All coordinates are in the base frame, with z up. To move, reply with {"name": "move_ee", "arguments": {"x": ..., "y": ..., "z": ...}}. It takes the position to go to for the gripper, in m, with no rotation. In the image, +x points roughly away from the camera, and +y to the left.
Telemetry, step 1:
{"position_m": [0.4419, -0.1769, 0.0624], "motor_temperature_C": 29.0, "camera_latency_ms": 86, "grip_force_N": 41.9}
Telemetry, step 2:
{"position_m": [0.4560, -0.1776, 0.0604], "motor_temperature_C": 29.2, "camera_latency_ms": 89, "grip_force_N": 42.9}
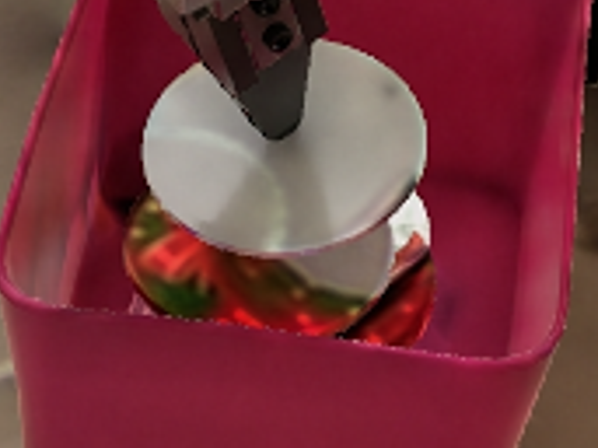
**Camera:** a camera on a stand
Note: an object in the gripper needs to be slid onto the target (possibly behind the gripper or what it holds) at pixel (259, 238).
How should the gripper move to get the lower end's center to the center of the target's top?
{"name": "move_ee", "arguments": {"x": 0.4616, "y": -0.1736, "z": 0.0304}}
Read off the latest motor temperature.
29.2 C
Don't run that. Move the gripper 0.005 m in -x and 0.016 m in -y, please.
{"name": "move_ee", "arguments": {"x": 0.4510, "y": -0.1936, "z": 0.0604}}
